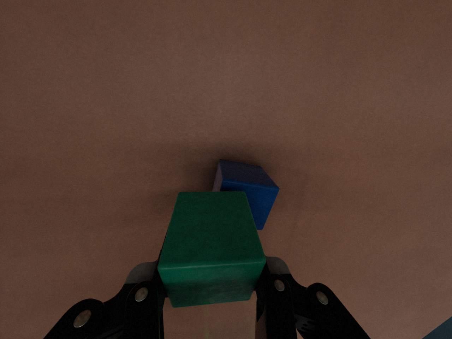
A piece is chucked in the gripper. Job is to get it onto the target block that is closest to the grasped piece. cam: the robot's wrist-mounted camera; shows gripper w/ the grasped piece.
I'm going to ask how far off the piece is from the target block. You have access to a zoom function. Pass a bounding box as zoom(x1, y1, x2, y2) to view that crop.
zoom(10, 89, 260, 339)
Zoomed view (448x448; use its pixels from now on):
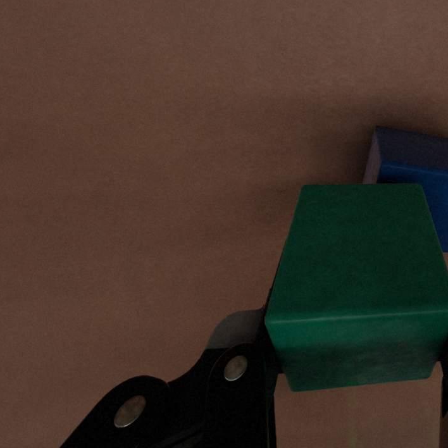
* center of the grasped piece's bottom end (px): (362, 222)
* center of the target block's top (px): (421, 213)
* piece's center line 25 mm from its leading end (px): (362, 274)
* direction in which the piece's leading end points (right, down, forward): [-0.09, -0.53, 0.84]
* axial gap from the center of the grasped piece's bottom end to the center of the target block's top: 4.2 mm
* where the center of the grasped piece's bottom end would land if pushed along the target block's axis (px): (362, 216)
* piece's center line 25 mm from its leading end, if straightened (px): (362, 268)
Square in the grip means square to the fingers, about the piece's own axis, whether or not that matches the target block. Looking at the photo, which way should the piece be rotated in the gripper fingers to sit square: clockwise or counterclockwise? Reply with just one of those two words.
clockwise
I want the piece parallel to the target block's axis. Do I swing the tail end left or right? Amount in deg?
1 degree right
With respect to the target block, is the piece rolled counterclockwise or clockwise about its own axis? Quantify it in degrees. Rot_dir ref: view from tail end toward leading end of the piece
10 degrees counterclockwise
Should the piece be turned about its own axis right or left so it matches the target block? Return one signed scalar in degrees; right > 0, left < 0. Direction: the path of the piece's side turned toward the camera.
10
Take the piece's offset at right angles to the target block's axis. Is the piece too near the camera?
Yes
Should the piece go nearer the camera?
No
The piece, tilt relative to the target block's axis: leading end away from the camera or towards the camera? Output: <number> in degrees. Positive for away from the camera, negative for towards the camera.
-9
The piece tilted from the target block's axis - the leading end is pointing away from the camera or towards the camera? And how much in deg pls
9 degrees towards
